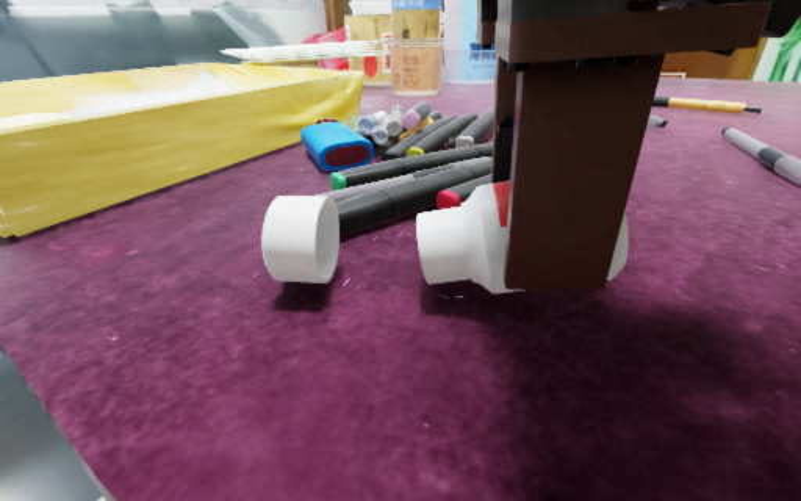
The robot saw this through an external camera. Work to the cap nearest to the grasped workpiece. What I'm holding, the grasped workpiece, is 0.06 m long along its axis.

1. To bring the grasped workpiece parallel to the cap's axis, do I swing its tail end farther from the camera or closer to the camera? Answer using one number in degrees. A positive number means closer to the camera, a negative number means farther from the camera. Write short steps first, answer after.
If it were straight, the grasped workpiece would be seen about 87° from end-on
It's seen about 82° from end-on
Its tail end leans 87 - 82 = 5° closer to the camera, so its leading end points farther from the camera
So: -5

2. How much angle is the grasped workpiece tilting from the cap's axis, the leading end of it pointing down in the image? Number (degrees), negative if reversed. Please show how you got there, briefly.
Leading end at x=424, y=248
20 mm back along its center line: x=482, y=240
If it were straight, that would be at x=482, y=251
The difference has a component of 10.8 px up in the image
At about 2.96 px/mm, that's 10.8 / 2.96 = 3.6 mm
Its tail end leans asin(3.6 / 20) = 10° that way, so its leading end points down in the image
So: 10

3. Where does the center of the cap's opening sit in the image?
x=328, y=240

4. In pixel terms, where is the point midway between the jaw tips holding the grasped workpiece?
x=538, y=244

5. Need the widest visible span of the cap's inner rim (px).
78 px

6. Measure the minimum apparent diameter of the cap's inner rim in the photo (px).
22 px

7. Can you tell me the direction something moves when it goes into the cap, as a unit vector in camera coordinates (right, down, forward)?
[-0.99, -0.04, 0.10]

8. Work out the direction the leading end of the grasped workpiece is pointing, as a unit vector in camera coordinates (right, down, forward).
[-0.97, 0.14, 0.21]

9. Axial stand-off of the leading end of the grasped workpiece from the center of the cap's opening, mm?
33.9 mm

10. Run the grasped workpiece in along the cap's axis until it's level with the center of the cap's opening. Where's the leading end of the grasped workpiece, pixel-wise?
x=328, y=244

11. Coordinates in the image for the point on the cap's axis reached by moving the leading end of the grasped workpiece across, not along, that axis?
x=424, y=244
